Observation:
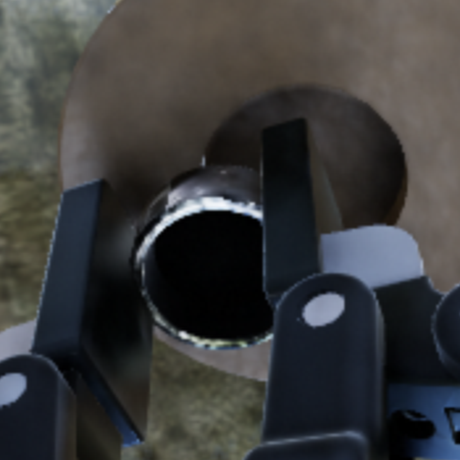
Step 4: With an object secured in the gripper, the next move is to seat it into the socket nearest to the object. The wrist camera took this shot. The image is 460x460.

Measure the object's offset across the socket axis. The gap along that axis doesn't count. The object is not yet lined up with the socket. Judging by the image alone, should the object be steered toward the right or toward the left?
Toward the right
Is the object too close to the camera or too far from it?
Too far
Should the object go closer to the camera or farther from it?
Closer
